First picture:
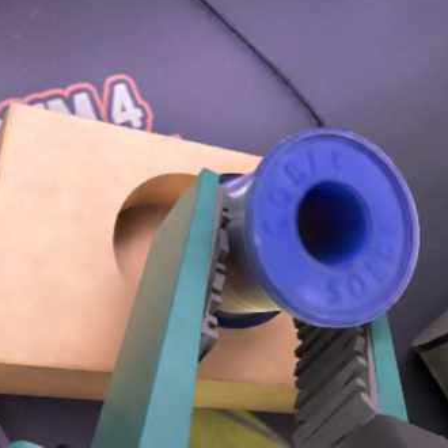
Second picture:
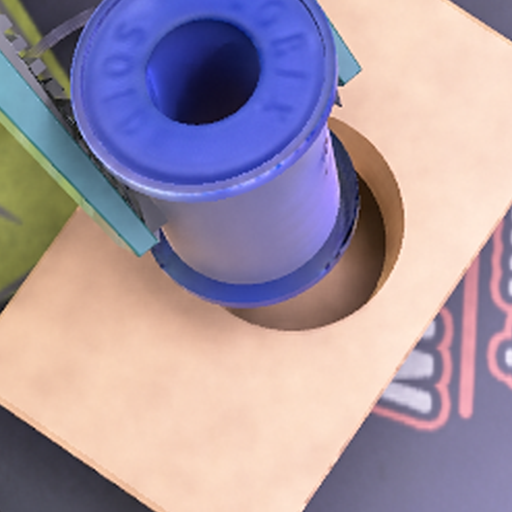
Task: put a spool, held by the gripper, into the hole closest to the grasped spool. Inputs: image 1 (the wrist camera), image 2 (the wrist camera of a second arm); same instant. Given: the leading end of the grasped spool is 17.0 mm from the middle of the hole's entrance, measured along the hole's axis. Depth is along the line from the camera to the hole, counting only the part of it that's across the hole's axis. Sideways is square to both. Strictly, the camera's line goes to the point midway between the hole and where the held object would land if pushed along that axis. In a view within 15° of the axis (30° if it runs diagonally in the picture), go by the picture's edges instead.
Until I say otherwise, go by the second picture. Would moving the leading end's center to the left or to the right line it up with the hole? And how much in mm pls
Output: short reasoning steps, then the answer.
Leading end at [249, 204], hole at [290, 218]
Gap along the axis ≈ 17.0 mm
Pushed straight in, it lands at [243, 223]
Its miss has a component of 47.4 px to the left
Scale that way ≈ 5.21 px/mm
Offset = 47.4 / 5.21 = 9.1 mm
Final answer: Right, 9.1 mm
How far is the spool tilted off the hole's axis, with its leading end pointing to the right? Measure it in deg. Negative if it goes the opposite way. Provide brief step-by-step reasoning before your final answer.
Leading end at [249, 204]
50 mm back along its center line: [207, 80]
If it were straight, that would be at [270, 131]
The difference has a component of 62.7 px to the left
At about 6.78 px/mm, that's 62.7 / 6.78 = 9.2 mm
Its tail end leans asin(9.2 / 50) = 11° that way, so its leading end points to the right
Final answer: 11
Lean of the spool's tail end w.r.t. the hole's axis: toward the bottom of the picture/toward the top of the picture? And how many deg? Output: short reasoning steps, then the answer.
Leading end at [249, 204]
50 mm back along its center line: [207, 80]
If it were straight, that would be at [270, 131]
The difference has a component of 53.5 px toward the top of the picture
At about 6.55 px/mm, that's 53.5 / 6.55 = 8.2 mm
Its tail end leans asin(8.2 / 50) = 9° that way, so its leading end points toward the bottom of the picture
Final answer: Up, 9 deg
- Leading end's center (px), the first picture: [234, 250]
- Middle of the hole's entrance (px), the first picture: [188, 244]
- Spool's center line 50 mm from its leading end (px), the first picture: [330, 222]
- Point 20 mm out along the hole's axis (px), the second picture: [301, 195]
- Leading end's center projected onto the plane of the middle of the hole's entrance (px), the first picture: [207, 271]
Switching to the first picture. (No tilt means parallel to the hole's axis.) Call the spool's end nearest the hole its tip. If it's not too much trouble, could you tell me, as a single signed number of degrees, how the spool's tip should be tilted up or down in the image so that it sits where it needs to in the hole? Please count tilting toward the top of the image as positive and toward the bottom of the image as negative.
-9°
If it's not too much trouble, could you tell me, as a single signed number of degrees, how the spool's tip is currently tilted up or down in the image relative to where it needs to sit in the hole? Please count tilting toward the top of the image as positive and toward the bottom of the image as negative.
+9°
